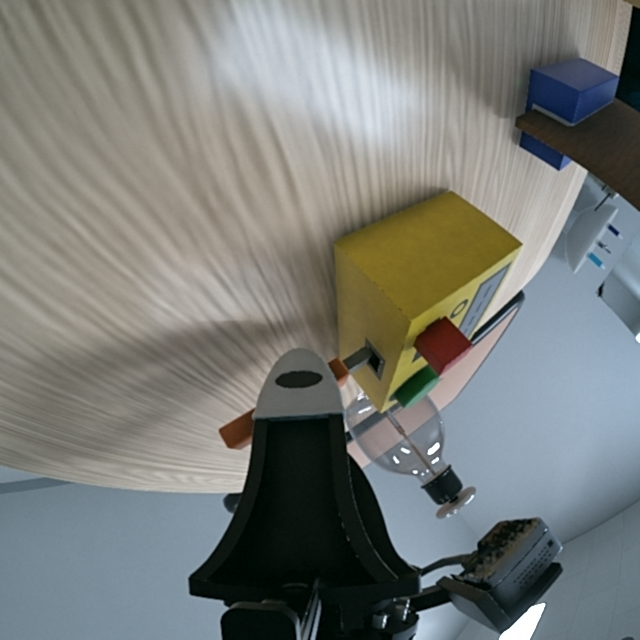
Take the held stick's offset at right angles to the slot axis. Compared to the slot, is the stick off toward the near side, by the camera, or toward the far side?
Toward the near side, 8 mm.
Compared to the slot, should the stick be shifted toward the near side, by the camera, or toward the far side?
Toward the far side, 8 mm.
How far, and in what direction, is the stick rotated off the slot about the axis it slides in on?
11 degrees clockwise
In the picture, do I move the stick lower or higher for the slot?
Move it lower in the picture.
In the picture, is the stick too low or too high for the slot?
It's too high in the picture.
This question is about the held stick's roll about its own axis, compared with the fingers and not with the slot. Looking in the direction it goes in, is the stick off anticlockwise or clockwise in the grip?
clockwise
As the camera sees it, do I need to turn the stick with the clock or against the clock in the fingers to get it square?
against
